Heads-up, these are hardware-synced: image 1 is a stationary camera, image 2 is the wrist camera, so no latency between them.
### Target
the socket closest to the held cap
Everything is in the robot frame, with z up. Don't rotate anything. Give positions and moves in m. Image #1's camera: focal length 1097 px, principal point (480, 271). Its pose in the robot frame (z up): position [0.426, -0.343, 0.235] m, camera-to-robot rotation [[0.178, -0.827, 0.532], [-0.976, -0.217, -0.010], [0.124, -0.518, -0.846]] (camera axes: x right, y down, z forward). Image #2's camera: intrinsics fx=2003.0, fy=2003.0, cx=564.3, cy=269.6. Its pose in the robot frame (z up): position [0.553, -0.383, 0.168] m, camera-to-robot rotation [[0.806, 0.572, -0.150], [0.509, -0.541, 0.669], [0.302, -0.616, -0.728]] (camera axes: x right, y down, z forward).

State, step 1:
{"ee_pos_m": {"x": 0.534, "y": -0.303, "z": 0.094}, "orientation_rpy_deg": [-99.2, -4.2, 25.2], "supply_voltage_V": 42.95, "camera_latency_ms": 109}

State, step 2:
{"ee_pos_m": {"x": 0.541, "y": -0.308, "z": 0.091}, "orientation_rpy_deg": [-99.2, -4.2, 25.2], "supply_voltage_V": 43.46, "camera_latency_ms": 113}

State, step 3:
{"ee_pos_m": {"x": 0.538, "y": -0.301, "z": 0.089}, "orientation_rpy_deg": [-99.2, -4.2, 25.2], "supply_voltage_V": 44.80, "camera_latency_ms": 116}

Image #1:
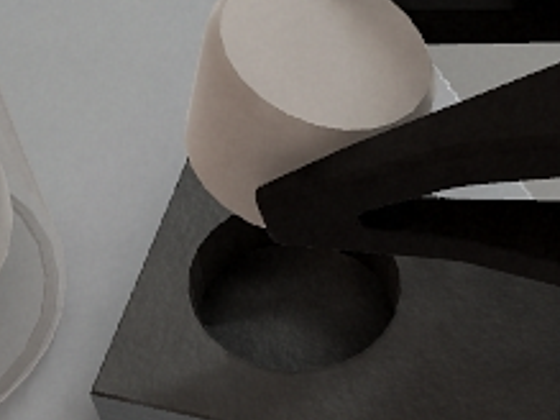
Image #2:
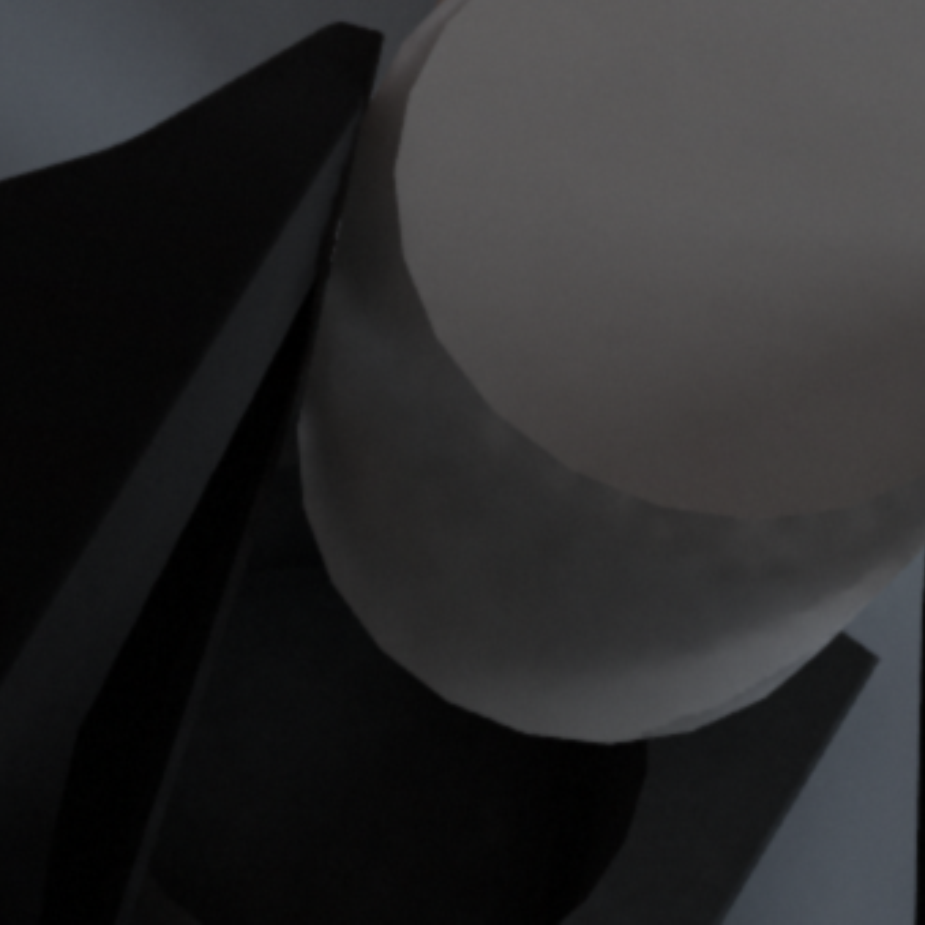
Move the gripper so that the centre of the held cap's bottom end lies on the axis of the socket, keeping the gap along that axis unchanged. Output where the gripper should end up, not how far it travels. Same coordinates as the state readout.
{"x": 0.534, "y": -0.302, "z": 0.089}
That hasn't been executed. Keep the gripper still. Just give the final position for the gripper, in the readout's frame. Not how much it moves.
{"x": 0.538, "y": -0.301, "z": 0.089}
